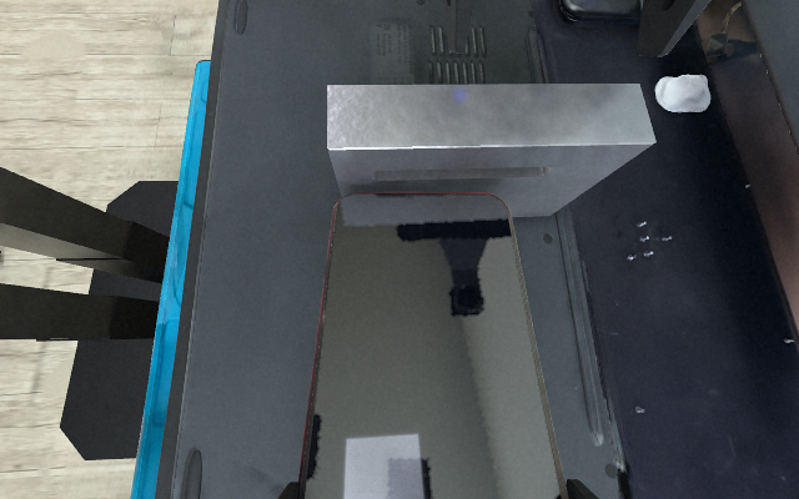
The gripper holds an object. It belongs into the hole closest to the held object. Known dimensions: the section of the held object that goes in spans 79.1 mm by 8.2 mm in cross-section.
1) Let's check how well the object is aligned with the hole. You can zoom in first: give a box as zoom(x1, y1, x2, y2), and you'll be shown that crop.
zoom(190, 49, 640, 499)
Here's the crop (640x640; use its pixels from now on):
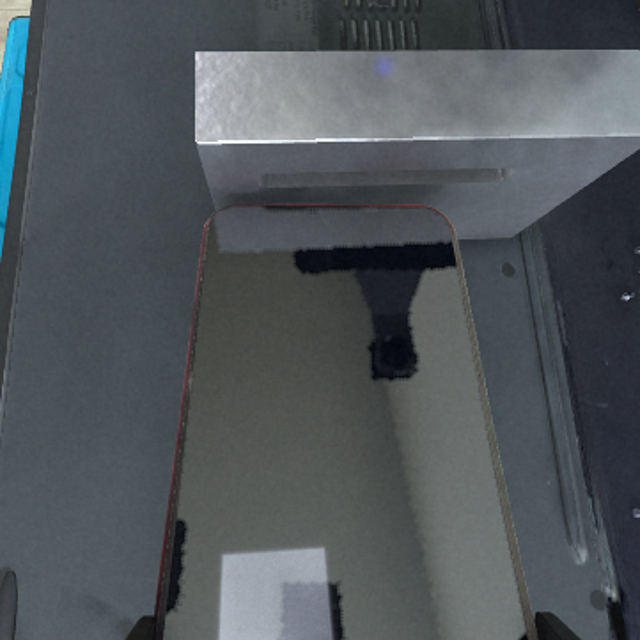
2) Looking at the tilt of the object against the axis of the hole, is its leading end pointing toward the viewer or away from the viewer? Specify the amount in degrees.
14° away
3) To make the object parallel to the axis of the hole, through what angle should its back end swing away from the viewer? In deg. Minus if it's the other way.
14
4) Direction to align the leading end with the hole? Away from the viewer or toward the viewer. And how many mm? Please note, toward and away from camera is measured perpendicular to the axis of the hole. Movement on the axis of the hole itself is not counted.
3.8 mm toward
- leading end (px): (328, 207)
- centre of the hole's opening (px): (387, 178)
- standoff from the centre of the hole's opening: 5.8 mm
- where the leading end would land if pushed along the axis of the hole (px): (326, 191)
